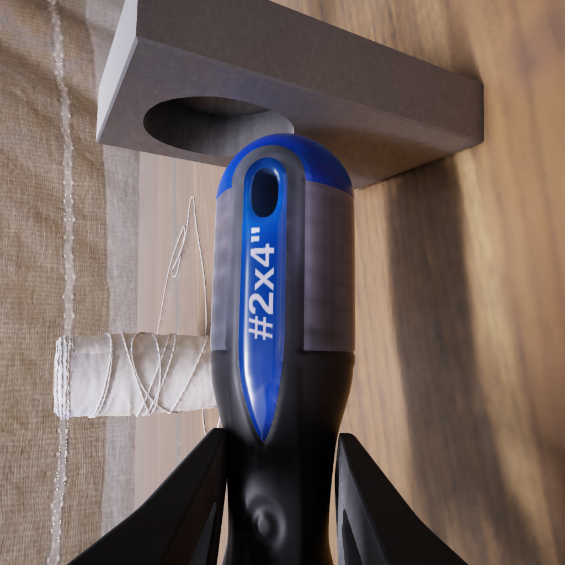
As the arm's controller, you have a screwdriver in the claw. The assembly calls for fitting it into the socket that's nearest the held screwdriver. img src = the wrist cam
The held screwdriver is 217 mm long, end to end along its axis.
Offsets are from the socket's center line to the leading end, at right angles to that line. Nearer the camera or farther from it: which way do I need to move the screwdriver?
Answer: Farther from it.

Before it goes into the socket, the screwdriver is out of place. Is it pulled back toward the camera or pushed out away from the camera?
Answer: Pulled back

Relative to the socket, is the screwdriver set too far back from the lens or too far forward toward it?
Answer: Too far forward toward the lens, 3 mm.

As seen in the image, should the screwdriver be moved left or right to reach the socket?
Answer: Left

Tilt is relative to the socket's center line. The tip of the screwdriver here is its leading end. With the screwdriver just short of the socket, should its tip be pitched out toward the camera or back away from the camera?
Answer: Out toward the camera
